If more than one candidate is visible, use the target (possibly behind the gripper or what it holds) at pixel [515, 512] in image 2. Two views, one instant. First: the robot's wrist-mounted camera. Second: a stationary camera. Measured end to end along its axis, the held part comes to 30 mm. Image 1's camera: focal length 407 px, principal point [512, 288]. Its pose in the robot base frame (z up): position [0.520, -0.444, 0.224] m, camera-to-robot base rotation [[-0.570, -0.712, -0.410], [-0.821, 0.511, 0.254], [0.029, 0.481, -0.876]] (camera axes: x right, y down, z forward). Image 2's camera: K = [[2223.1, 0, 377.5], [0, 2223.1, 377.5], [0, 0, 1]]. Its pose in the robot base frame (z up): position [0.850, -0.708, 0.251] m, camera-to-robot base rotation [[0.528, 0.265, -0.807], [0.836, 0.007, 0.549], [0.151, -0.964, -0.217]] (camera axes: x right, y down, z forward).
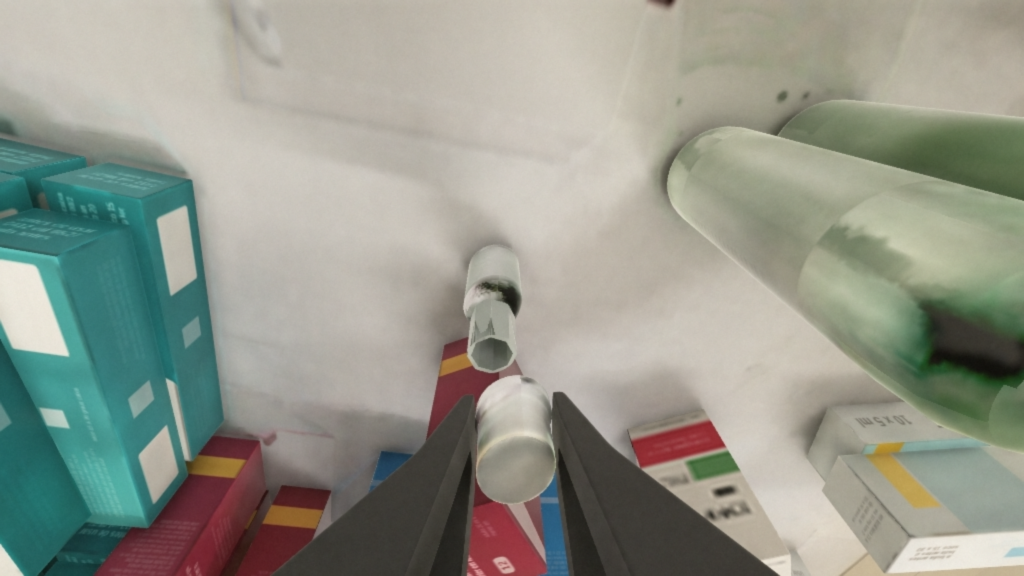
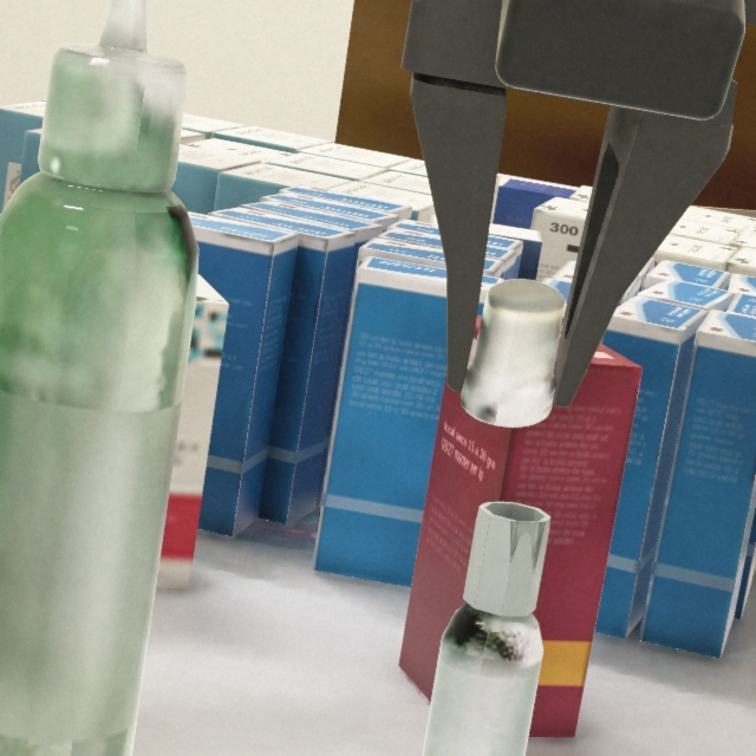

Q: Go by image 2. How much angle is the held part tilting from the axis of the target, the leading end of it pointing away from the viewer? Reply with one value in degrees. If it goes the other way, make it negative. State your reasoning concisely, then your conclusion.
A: If it were straight, the held part would be seen about 77° from end-on
It's seen about 60° from end-on
Its back end leans 77 - 60 = 17° toward the viewer, so its leading end points away from the viewer
So: 17
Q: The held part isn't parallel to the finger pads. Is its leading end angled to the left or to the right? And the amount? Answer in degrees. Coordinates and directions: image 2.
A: 1° right
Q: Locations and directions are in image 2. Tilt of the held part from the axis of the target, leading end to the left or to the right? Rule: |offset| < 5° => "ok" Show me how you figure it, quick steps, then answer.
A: Leading end at [505, 405]
20 mm back along its center line: [519, 332]
If it were straight, that would be at [519, 323]
The difference has a component of 1.8 px to the right
At about 4.32 px/mm, that's 1.8 / 4.32 = 0.4 mm
Its back end leans asin(0.4 / 20) = 1° that way, so its leading end points to the left
So: ok
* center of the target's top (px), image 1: [491, 354]
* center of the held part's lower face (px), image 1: [512, 407]
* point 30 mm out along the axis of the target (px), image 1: [490, 420]
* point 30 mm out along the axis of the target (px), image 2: [536, 390]
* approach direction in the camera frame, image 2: [-0.15, 0.96, 0.22]
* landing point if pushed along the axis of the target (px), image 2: [488, 507]
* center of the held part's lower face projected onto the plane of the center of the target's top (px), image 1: [510, 354]
